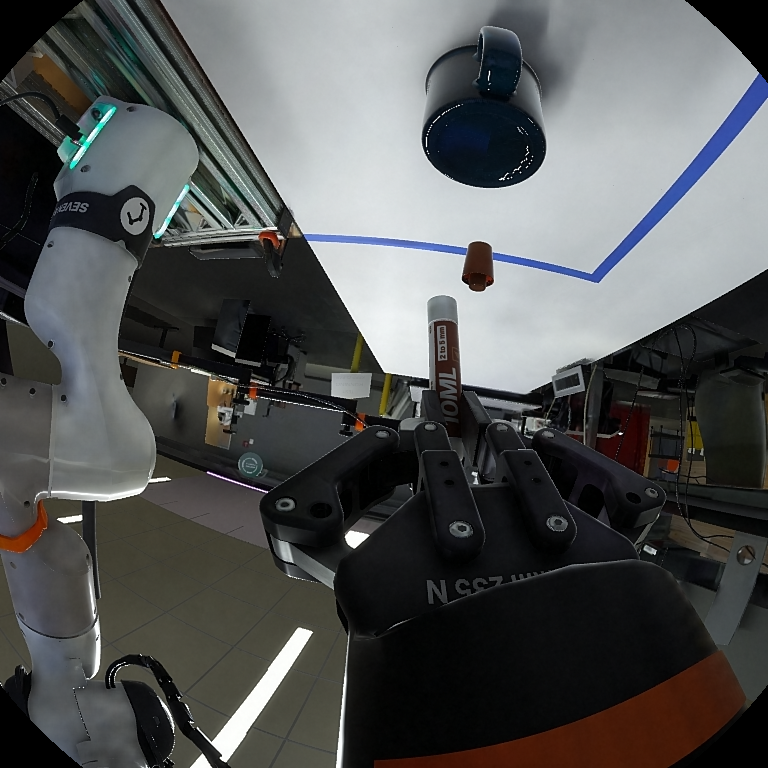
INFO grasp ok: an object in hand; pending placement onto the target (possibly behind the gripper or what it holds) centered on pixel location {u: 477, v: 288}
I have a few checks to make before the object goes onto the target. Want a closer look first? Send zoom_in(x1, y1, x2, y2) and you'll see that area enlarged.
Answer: zoom_in(370, 260, 520, 410)
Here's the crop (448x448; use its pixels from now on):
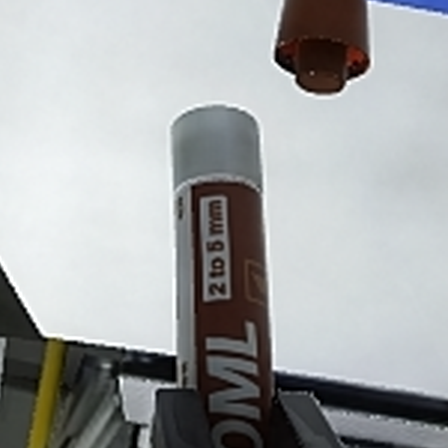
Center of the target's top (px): [319, 85]
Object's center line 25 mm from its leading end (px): [220, 240]
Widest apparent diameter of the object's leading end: 88 px
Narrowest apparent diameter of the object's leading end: 47 px
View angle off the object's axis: 58°
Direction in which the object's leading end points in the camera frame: [0.03, -0.95, 0.32]
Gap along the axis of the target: 6.8 mm
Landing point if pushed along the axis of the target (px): [218, 98]
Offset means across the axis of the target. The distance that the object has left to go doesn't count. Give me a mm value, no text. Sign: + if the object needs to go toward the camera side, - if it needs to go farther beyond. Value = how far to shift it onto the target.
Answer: 11.9
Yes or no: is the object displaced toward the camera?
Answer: No
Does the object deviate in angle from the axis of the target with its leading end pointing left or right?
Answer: Left
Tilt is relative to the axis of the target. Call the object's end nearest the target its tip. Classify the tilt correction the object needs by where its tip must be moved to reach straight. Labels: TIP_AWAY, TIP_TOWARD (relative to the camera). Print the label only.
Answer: TIP_TOWARD
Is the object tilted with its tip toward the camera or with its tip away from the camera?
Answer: It's tilted 10° with its tip away from the camera.
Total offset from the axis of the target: 22.9 mm
